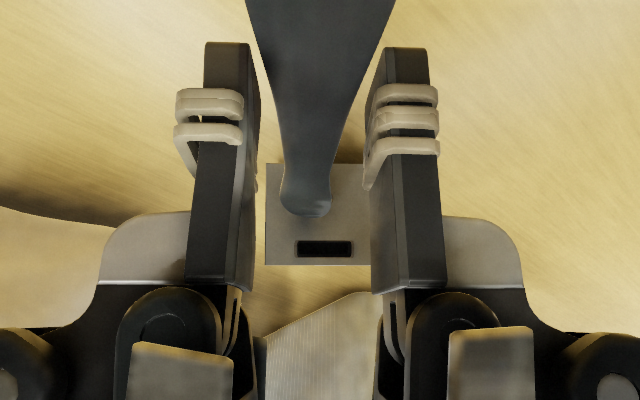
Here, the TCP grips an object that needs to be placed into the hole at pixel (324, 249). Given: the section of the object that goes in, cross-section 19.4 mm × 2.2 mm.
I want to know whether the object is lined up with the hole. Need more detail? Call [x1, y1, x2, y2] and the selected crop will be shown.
[210, 150, 380, 320]
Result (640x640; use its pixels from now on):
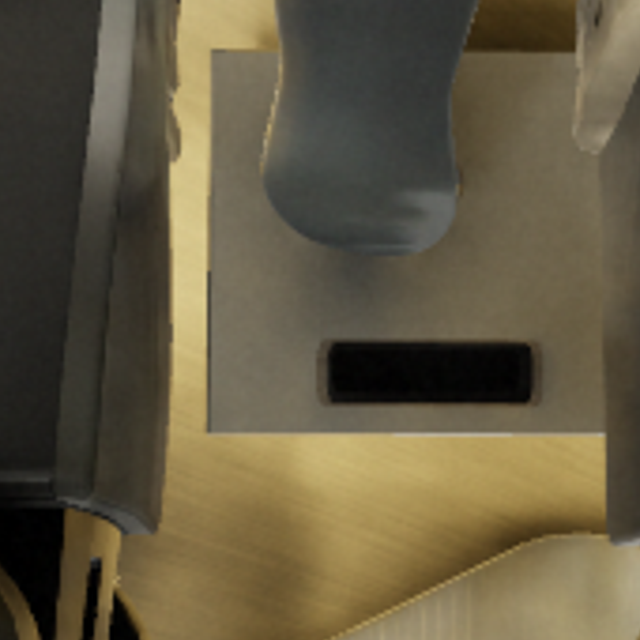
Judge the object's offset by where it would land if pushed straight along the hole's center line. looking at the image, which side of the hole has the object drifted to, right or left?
left
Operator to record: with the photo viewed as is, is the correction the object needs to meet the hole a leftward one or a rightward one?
Rightward
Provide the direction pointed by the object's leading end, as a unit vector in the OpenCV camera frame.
[-0.05, 0.25, 0.97]
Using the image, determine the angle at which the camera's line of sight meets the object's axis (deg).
12°
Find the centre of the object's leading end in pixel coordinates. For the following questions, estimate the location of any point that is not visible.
[358, 245]
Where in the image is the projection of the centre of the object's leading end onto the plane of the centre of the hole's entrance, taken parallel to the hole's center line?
[358, 245]
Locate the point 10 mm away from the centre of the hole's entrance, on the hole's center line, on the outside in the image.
[433, 378]
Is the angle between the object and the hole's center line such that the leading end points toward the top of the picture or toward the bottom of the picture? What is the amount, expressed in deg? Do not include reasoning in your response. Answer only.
down, 11°
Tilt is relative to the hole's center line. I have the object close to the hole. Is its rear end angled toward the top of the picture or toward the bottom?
Top
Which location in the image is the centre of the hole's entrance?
[430, 373]
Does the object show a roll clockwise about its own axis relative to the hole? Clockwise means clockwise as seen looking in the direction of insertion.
yes
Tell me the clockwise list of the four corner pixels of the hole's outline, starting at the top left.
[326, 342], [533, 343], [533, 404], [326, 403]
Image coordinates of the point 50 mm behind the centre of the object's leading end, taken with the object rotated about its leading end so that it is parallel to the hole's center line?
[351, 232]
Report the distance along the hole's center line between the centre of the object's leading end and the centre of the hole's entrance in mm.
Can't tell exactly when looking along the axis: about 0 to 14 mm. A side view would help.
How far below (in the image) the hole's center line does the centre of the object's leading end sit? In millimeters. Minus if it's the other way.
-15.0
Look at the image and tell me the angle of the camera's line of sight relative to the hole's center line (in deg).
4°
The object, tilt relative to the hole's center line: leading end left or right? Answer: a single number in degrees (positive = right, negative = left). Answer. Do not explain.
-1
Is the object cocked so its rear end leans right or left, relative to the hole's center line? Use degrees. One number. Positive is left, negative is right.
-1
